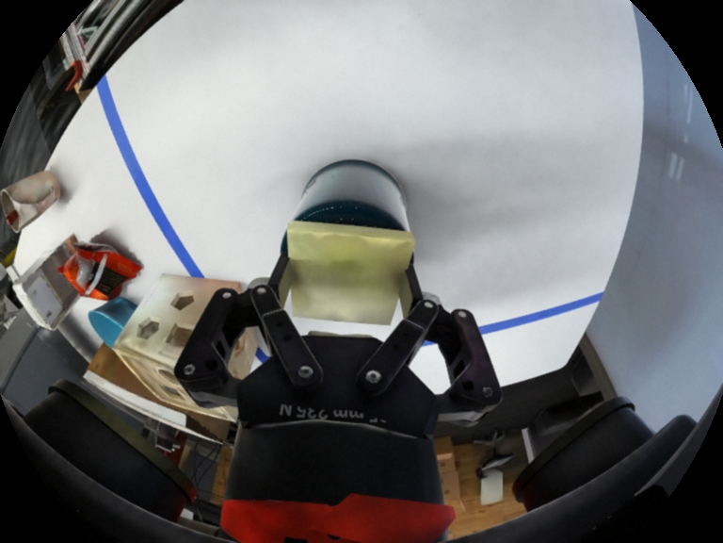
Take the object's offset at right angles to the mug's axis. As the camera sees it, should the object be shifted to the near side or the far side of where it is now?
the near side

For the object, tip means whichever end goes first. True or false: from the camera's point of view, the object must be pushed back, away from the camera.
False
